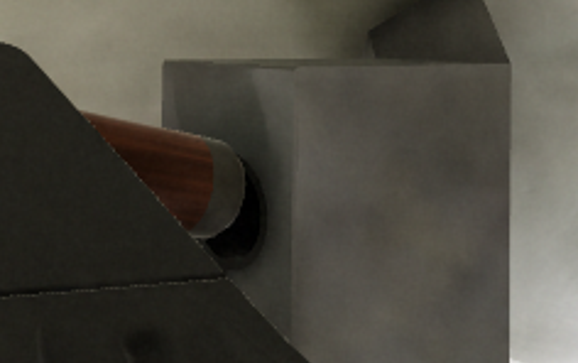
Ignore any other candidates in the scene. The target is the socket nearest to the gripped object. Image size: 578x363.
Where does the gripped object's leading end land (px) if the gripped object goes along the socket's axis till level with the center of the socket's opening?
(246, 187)

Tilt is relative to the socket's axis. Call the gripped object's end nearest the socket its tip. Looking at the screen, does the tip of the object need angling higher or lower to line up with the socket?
Higher

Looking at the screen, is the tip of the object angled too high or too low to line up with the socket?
Too low

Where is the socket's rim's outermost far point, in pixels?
(196, 214)

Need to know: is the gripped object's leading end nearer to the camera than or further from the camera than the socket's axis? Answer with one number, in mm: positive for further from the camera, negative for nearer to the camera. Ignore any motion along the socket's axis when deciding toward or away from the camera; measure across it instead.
-4.5

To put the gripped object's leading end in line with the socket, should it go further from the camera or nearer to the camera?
further

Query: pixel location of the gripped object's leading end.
(221, 190)

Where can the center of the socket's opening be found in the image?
(226, 210)

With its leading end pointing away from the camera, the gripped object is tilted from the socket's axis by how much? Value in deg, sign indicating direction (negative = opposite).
-1
